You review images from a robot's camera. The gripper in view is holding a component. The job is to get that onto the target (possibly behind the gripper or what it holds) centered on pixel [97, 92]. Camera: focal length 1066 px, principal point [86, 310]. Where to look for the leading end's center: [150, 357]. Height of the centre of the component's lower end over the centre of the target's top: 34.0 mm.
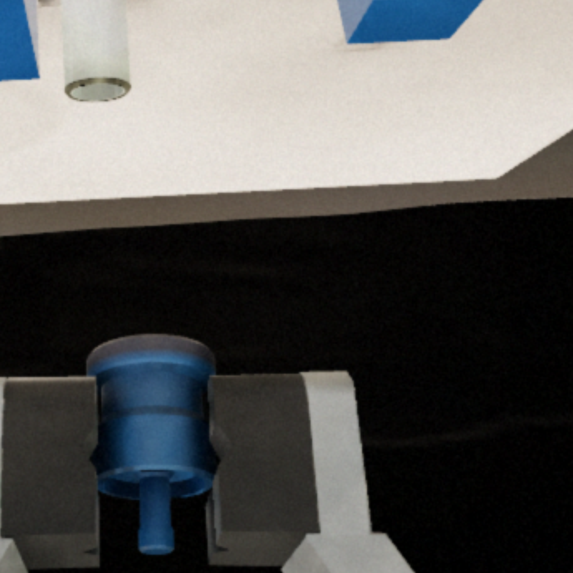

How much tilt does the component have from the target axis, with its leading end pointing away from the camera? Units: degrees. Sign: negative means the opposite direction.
18.1
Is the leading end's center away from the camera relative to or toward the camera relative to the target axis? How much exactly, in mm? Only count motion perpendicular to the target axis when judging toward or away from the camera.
Toward, 8.5 mm
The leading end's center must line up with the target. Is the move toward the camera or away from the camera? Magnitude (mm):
Away, 8.5 mm
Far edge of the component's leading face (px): [149, 379]
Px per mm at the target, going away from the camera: 2.5
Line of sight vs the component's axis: 68.3 degrees
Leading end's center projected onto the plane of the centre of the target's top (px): [134, 67]
